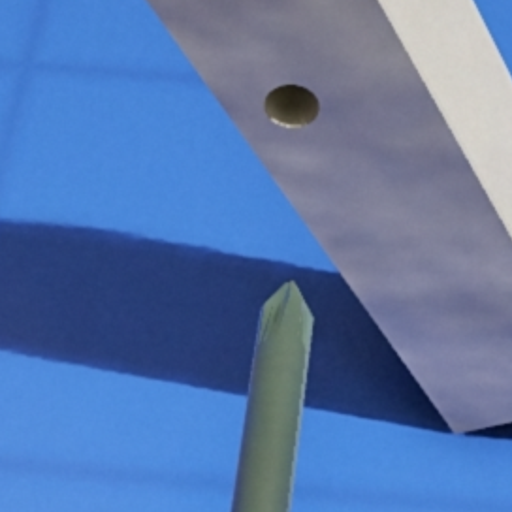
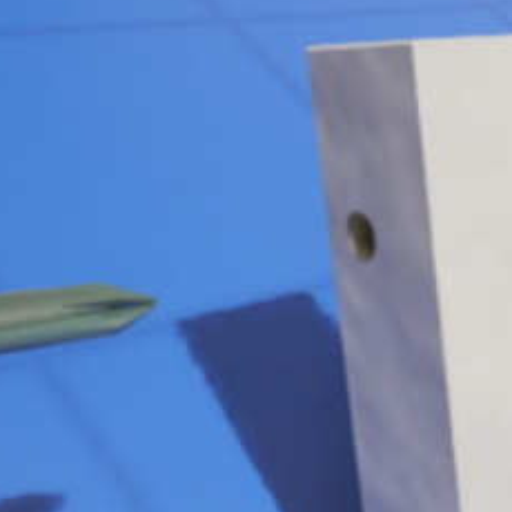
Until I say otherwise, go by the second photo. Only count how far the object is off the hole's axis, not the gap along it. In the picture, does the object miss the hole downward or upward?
It misses downward in the picture.
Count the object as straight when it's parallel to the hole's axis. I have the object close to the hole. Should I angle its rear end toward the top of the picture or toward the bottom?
Bottom
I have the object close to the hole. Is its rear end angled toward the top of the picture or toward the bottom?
Top
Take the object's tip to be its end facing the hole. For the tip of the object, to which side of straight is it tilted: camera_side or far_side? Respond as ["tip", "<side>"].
["tip", "far_side"]
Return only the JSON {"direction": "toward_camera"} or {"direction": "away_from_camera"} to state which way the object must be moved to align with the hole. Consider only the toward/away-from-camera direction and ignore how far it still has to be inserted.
{"direction": "away_from_camera"}
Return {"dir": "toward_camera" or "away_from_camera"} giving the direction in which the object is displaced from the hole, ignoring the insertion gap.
{"dir": "toward_camera"}
